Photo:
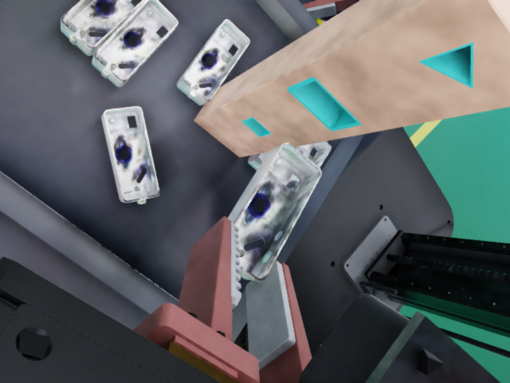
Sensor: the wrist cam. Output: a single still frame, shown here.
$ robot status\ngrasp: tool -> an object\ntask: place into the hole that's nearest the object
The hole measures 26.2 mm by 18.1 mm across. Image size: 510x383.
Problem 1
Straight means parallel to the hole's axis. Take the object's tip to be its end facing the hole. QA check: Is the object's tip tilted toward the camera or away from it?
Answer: The tip is tilted 5° away from the camera.
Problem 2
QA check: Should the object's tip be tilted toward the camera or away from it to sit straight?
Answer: The tip should be tilted 5° toward the camera.
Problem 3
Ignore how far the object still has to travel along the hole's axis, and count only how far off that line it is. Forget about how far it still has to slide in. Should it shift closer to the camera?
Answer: Yes
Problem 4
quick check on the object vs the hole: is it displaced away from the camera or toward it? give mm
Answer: away from the camera, 14.1 mm
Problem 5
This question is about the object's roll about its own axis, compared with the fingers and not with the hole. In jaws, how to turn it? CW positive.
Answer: +7°
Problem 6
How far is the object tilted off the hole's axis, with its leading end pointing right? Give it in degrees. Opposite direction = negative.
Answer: 0
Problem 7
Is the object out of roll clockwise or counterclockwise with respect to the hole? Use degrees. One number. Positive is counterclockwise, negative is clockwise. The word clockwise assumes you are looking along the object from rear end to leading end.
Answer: 7
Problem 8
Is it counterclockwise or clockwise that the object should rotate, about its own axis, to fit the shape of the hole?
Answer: clockwise
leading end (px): [298, 157]
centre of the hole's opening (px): [323, 106]
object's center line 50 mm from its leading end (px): [242, 252]
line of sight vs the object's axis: 63 degrees
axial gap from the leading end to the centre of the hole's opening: 0.0202 m
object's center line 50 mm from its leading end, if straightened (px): [241, 253]
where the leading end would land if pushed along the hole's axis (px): [318, 122]
